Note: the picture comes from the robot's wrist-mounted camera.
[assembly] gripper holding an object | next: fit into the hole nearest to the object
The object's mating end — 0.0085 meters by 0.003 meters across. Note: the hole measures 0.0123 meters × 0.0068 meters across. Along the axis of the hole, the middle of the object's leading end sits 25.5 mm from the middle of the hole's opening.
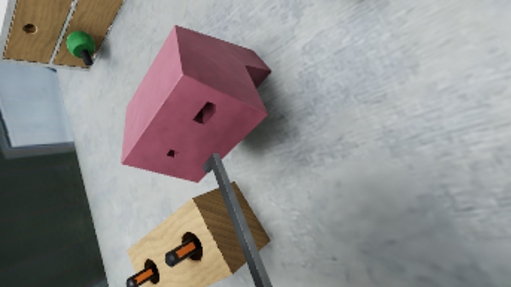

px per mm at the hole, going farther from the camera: 1.7
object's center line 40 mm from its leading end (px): (253, 275)
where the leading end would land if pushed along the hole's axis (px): (200, 114)
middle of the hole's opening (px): (206, 113)
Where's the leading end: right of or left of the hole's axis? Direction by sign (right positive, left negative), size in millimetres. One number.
-2.3
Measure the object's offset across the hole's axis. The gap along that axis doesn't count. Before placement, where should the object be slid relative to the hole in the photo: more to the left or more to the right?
It should be slid more to the right.
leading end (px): (210, 159)
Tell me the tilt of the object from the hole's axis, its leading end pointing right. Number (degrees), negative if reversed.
-7
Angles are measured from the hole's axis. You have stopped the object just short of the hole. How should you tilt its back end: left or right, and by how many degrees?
Left, 7°
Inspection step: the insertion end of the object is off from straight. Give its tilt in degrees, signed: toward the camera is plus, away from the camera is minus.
5°
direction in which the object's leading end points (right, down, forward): [-0.29, -0.72, 0.63]
